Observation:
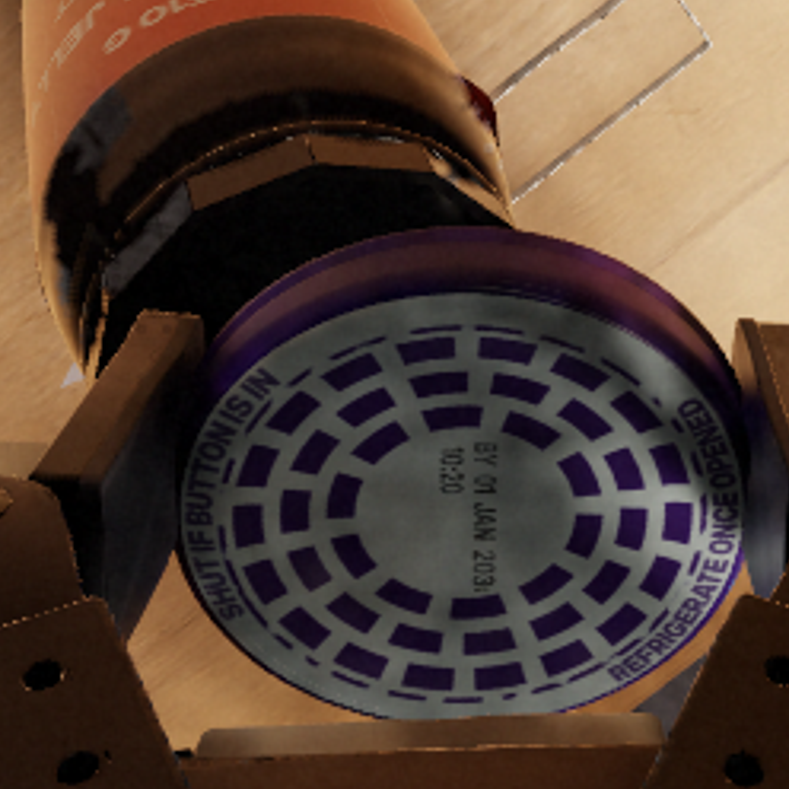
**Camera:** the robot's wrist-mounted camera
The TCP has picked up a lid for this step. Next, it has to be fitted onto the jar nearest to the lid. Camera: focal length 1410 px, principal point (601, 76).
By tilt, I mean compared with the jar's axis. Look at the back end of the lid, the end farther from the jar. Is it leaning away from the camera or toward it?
Toward it
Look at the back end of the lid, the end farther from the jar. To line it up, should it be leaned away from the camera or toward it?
Away
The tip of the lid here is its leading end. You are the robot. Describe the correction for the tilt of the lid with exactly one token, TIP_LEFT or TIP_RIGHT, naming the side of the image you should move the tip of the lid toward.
TIP_LEFT
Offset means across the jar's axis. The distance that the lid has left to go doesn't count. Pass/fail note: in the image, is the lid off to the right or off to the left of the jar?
Off to the right
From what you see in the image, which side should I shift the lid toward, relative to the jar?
The left
